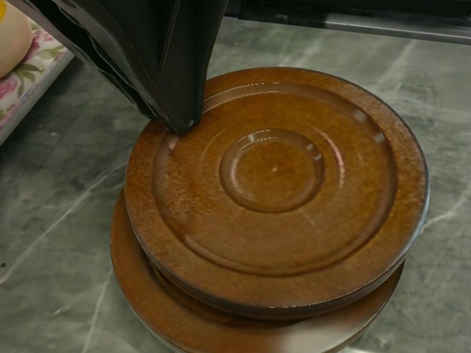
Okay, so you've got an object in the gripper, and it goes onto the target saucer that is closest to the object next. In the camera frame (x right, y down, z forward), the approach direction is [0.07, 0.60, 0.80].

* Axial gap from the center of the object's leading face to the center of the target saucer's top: 2 mm
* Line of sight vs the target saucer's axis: 32 deg
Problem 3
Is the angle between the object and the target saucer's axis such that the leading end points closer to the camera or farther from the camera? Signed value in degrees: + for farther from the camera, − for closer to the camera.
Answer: 0
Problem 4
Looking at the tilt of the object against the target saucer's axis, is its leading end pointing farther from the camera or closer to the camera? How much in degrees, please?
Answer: 0 deg
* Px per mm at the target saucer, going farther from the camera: 2.2
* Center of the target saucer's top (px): (255, 212)
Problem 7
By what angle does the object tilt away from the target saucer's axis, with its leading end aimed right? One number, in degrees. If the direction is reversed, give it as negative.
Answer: 0
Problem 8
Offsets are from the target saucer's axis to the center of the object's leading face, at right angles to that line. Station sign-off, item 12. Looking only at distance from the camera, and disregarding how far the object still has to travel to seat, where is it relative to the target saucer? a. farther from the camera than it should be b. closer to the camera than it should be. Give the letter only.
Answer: a
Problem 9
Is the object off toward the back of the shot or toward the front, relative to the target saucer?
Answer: Toward the back
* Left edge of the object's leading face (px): (134, 185)
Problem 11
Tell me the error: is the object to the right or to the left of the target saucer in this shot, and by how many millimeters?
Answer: To the right, 7 millimeters
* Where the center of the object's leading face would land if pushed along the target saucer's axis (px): (272, 185)
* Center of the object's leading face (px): (272, 181)
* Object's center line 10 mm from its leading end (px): (272, 165)
